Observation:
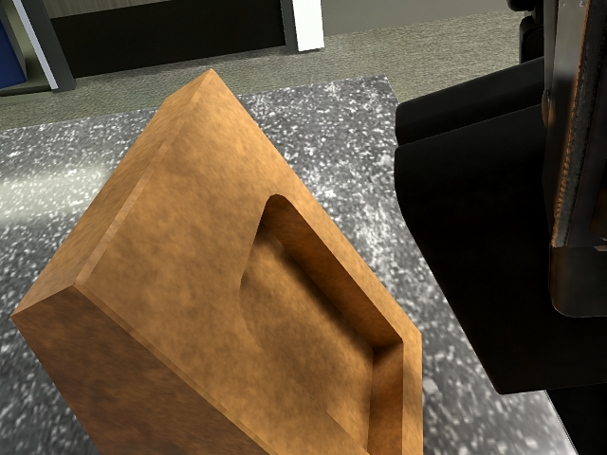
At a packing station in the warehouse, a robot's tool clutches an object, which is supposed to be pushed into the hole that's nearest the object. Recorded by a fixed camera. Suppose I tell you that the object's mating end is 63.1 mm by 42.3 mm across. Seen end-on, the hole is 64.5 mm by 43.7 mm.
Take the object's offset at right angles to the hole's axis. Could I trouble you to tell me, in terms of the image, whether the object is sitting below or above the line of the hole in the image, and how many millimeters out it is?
Above, 10 mm
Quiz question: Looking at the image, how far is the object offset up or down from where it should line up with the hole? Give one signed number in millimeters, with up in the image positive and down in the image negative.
+10 mm
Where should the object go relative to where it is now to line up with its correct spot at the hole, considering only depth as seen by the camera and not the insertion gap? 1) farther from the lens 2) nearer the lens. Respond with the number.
2
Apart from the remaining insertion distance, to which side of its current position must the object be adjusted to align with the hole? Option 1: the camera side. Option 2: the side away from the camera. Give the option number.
1
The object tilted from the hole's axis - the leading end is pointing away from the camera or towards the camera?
Towards
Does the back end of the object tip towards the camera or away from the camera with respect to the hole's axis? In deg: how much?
4.2 degrees away
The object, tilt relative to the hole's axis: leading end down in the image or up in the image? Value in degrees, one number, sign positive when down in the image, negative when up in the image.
-4.7
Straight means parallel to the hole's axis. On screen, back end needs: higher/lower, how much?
Higher, 4.7°
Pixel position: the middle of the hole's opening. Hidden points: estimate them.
(336, 331)
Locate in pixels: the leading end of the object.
(444, 245)
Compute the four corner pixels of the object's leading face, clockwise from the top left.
(393, 93), (479, 273), (496, 397), (389, 200)
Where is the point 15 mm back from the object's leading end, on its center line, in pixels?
(509, 226)
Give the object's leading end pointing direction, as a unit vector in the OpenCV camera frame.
[-0.87, 0.29, 0.40]
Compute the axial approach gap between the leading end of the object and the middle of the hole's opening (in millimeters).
29
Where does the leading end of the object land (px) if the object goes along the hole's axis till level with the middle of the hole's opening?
(341, 285)
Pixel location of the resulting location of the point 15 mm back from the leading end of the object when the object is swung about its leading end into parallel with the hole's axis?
(506, 221)
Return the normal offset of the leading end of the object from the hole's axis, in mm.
15
